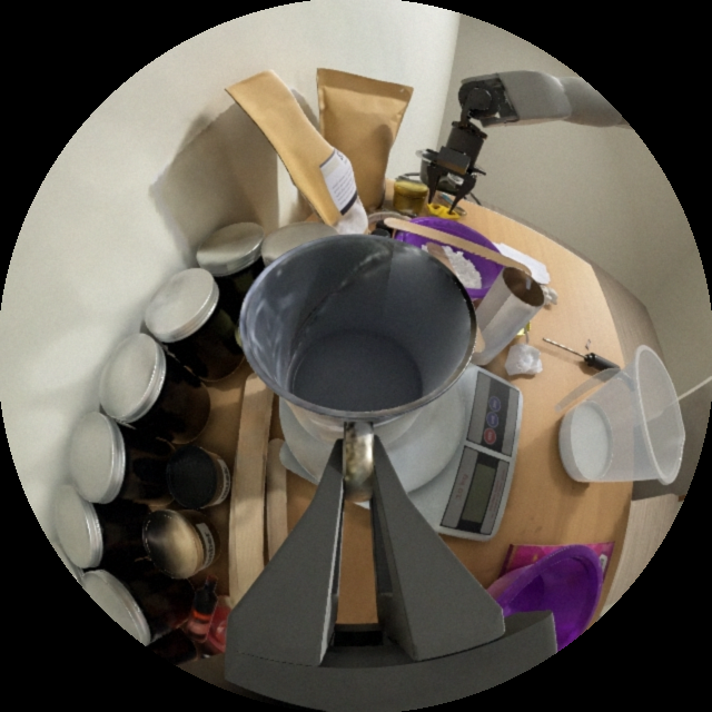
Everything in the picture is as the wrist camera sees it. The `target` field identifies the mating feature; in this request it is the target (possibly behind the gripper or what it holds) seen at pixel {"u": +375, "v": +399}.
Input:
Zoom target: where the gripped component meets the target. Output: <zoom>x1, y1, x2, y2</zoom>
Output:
<zoom>180, 230, 530, 580</zoom>
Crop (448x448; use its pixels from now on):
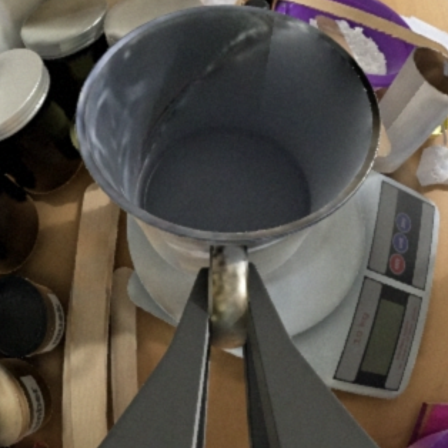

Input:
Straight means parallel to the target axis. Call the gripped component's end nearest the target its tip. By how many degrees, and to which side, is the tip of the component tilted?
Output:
2° to the right

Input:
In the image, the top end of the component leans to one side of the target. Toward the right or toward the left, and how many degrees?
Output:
Toward the left, 2°
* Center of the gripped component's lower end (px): (225, 199)
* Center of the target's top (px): (251, 216)
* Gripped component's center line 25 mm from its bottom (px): (226, 177)
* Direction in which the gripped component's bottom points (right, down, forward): [-0.01, 0.51, 0.86]

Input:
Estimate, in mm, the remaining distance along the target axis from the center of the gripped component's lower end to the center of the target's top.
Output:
Hard to tell from this far: probably 14 to 35 mm. A closer look would settle it.
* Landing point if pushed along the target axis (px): (223, 215)
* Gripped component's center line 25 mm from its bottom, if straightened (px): (227, 180)
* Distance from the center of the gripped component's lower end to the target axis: 16.9 mm
